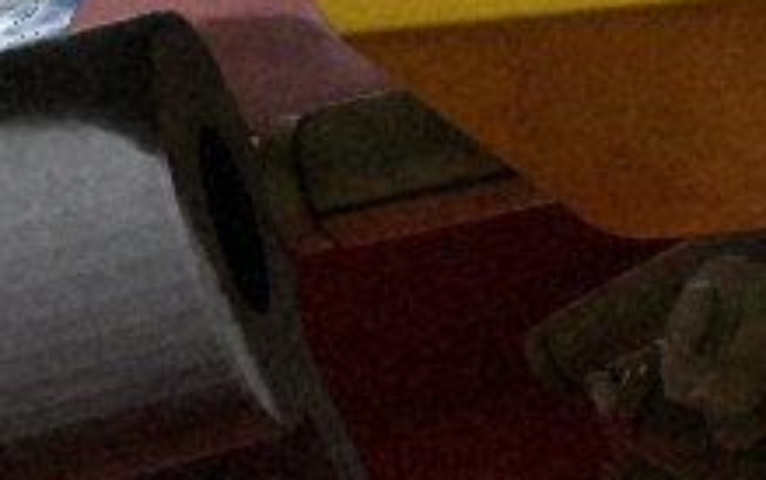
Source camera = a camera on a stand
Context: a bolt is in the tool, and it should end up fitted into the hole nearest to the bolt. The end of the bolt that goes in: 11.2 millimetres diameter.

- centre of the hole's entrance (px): (235,220)
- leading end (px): (284,187)
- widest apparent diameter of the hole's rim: 200 px
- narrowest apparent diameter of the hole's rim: 42 px
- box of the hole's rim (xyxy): [198, 124, 269, 315]
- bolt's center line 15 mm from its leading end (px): (470,146)
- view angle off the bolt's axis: 68.4°
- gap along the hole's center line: 0.0034 m
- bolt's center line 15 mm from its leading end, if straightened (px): (475,137)
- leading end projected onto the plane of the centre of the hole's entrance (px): (240,199)
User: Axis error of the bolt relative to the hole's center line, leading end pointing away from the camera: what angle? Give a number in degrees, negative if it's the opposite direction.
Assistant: 11.3
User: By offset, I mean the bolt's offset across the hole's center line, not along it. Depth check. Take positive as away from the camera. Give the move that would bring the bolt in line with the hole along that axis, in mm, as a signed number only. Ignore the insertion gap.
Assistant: -4.1
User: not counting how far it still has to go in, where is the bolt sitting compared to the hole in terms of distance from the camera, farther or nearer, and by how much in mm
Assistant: farther, 4.1 mm
